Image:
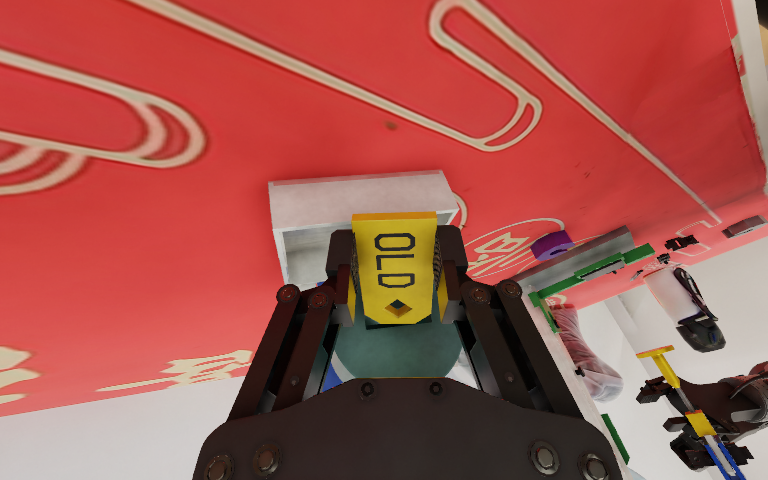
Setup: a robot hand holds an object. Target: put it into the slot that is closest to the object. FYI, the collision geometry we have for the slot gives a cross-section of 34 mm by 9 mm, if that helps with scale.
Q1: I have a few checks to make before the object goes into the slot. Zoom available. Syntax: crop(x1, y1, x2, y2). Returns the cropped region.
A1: crop(320, 150, 540, 370)
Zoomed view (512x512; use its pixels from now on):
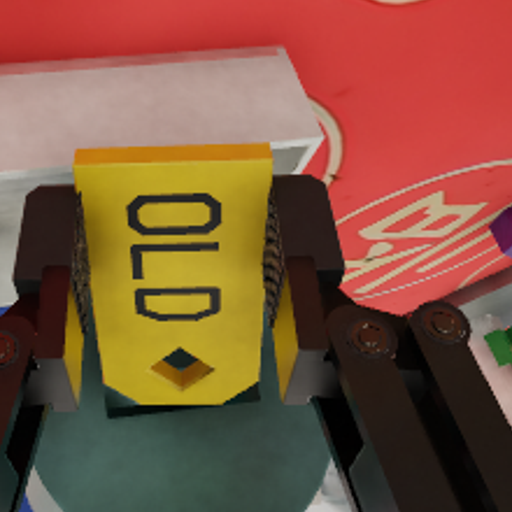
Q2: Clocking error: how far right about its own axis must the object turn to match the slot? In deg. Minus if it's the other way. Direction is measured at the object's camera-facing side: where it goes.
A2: +11.5
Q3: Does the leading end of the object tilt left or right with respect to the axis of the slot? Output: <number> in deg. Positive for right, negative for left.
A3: +11.6
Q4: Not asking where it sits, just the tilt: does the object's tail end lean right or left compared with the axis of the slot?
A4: left
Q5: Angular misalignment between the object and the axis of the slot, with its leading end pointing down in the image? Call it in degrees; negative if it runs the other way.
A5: +20.7
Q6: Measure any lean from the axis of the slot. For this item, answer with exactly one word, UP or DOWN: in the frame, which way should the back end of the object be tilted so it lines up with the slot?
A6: DOWN
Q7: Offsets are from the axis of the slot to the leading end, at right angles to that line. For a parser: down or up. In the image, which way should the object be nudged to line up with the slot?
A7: up
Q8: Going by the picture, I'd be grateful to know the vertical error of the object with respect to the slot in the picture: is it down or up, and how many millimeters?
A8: Down, 3.8 mm
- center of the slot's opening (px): [182, 388]
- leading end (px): [181, 395]
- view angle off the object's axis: 36.8°
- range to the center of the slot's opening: 15.9 cm
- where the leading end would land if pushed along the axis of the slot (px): [173, 406]
